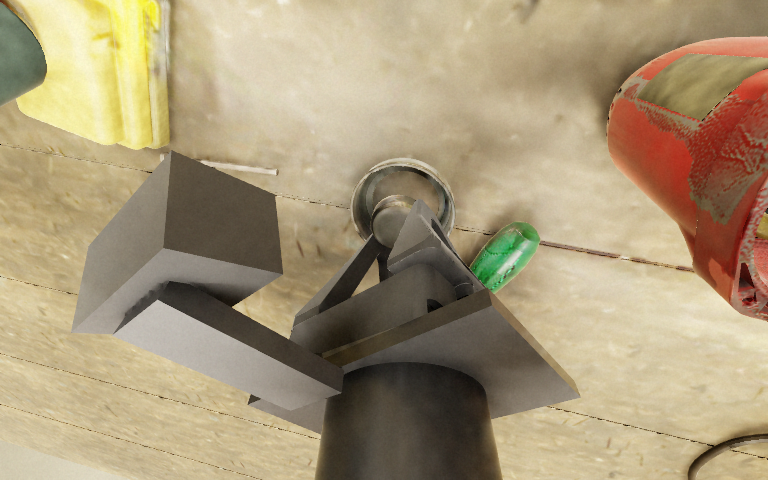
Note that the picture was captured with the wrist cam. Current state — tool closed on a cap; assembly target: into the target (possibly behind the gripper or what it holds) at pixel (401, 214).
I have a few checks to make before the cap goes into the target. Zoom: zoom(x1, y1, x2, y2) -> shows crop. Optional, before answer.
zoom(300, 70, 500, 270)
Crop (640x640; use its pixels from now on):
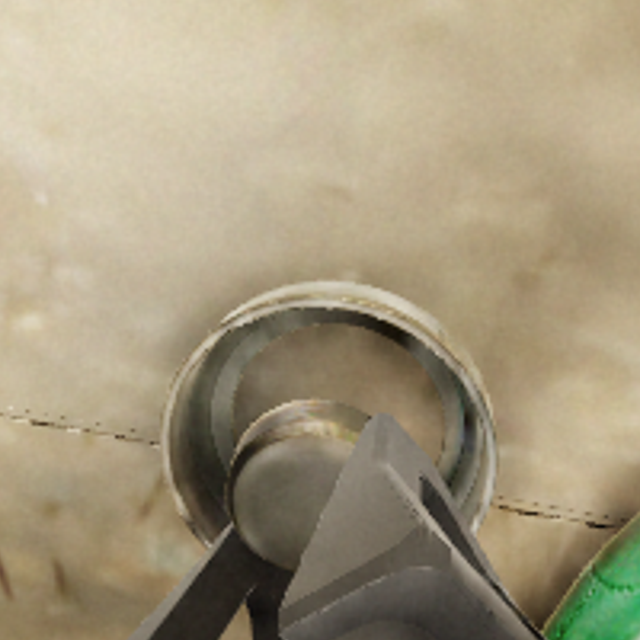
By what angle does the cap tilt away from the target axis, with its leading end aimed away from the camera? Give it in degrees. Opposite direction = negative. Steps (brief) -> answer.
If it were straight, the cap would be seen about 29° from end-on
It's seen about 32° from end-on
Its rear end leans 32 - 29 = 3° away from the camera, so its leading end points toward the camera
So: -3
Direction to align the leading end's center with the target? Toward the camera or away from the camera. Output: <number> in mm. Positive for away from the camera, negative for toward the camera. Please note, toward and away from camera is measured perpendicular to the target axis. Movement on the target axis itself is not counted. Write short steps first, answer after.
Leading end at x=319, y=475, target at x=323, y=463
Gap along the axis ≈ 2.6 mm
Pushed straight in, it lands at x=321, y=469
Its miss has a component of 5.9 px away from the camera
Scale that way ≈ 4.8 px/mm
Offset = 5.9 / 4.8 = 1.2 mm
So: -1.2
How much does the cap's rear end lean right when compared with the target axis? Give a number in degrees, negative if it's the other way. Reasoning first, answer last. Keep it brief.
Leading end at x=319, y=475
10 mm back along its center line: x=313, y=505
If it were straight, that would be at x=310, y=501
The difference has a component of 4.6 px right
At about 5.72 px/mm, that's 4.6 / 5.72 = 0.8 mm
Its rear end leans asin(0.8 / 10) = 5° that way, so its leading end points left
So: +5
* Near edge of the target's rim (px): x=374, y=316
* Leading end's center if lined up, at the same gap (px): x=321, y=470
